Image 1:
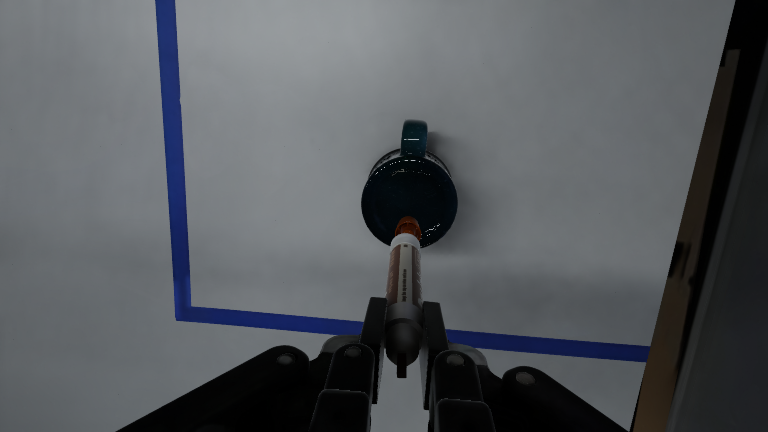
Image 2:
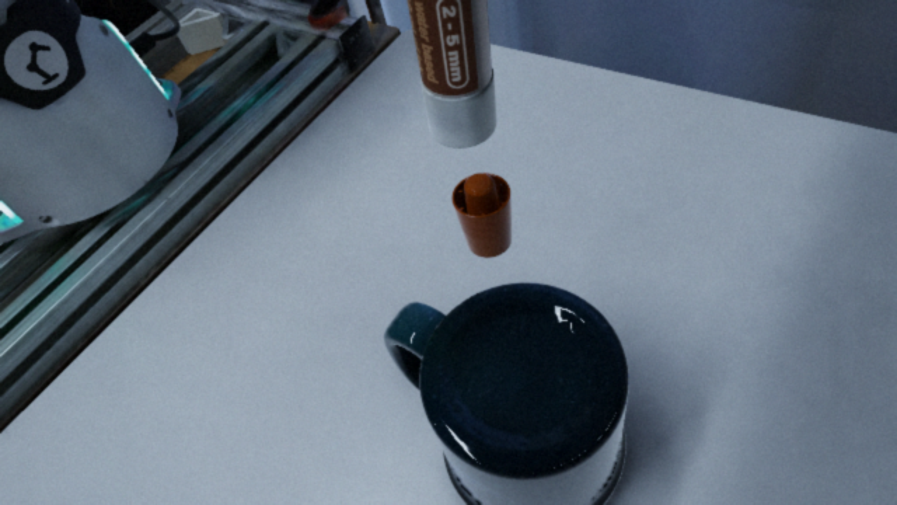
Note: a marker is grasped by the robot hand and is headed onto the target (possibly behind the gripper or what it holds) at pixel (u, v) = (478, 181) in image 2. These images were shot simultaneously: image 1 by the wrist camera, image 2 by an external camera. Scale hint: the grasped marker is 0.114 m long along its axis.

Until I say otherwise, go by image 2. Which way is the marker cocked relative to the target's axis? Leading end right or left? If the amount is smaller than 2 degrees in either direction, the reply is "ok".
left
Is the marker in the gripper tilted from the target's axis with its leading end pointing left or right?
left
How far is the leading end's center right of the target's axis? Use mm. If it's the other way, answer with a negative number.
-1.3
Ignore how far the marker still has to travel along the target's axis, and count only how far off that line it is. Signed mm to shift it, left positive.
-1.3 mm
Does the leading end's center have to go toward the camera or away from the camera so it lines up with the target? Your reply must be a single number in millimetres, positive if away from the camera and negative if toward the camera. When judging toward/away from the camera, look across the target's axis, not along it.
1.1
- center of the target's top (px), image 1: [408, 236]
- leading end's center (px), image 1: [405, 246]
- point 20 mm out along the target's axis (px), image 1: [408, 245]
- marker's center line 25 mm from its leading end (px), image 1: [404, 263]
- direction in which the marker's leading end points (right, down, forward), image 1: [0.06, -0.29, 0.95]
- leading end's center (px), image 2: [463, 124]
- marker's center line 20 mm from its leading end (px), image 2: [455, 61]
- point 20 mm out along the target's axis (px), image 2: [469, 130]
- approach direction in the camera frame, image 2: [0.17, 0.60, 0.78]
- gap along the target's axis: 23.3 mm
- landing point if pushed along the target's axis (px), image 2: [474, 185]
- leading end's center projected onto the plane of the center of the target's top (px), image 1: [405, 236]
